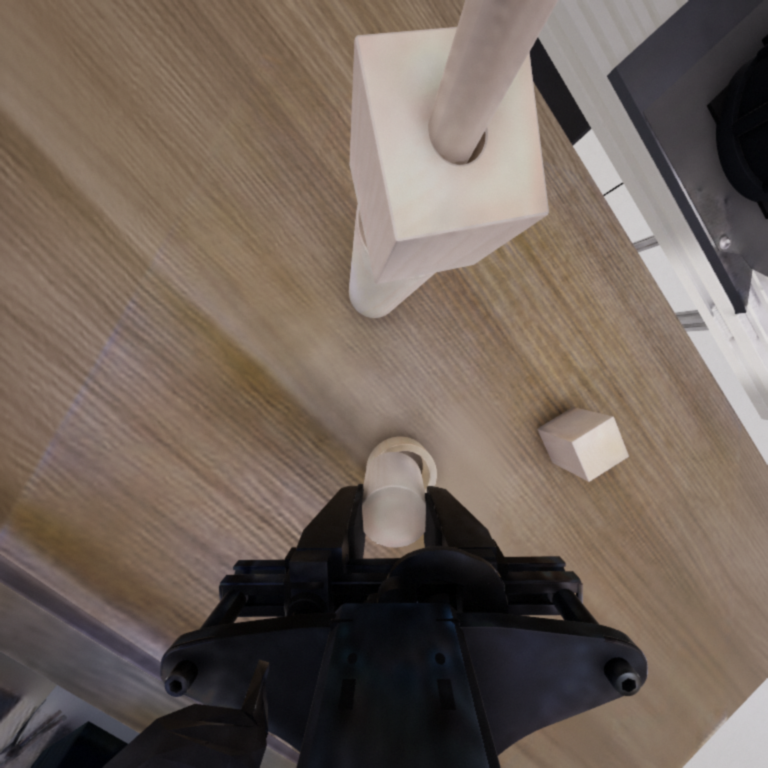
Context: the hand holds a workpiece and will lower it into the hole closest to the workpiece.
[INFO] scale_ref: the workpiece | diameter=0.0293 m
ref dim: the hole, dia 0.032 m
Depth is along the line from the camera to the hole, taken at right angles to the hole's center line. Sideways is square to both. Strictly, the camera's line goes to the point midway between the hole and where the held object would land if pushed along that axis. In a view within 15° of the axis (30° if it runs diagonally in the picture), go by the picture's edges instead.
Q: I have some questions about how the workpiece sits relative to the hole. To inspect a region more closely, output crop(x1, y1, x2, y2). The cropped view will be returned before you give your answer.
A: crop(330, 390, 470, 530)
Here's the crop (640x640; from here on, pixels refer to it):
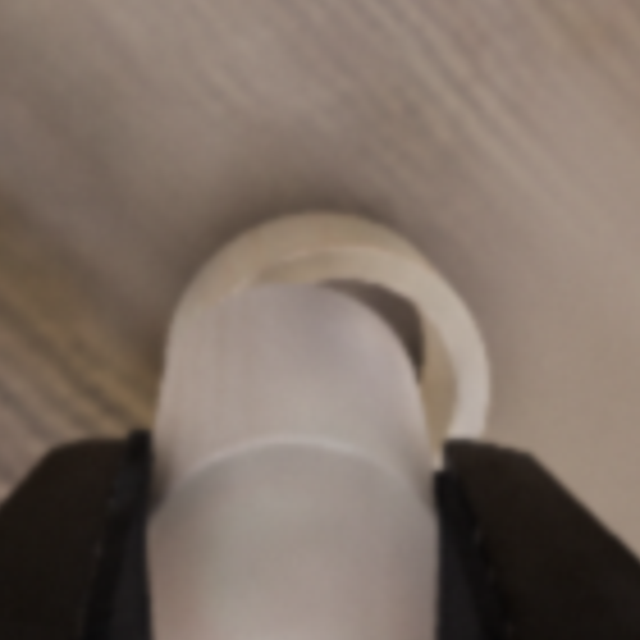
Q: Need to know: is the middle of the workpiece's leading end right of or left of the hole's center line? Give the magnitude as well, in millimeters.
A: 5 mm left
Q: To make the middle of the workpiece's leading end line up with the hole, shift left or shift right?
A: right
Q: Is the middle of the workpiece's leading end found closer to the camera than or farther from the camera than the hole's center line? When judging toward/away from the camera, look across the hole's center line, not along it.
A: closer
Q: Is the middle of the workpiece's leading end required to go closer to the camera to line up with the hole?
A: no
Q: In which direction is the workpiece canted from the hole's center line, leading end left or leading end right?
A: right
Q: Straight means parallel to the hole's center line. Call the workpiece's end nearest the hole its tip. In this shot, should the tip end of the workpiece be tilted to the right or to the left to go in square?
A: It should be tilted to the left.
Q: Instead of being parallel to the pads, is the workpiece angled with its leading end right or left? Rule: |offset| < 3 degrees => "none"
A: none
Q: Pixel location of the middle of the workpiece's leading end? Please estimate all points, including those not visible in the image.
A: (289, 400)
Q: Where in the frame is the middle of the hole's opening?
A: (335, 402)
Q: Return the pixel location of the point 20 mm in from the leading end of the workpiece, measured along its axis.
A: (291, 510)
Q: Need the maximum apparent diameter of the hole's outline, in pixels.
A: 255
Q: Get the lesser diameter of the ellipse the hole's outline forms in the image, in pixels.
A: 233
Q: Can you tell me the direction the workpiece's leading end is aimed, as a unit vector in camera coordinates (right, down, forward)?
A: [0.02, -0.20, 0.98]
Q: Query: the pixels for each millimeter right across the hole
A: 7.7
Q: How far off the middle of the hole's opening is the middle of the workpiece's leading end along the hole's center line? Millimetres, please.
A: 18 mm
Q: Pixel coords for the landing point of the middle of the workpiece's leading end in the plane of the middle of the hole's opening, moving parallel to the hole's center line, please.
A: (263, 339)
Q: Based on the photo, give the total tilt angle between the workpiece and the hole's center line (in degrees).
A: 11.3
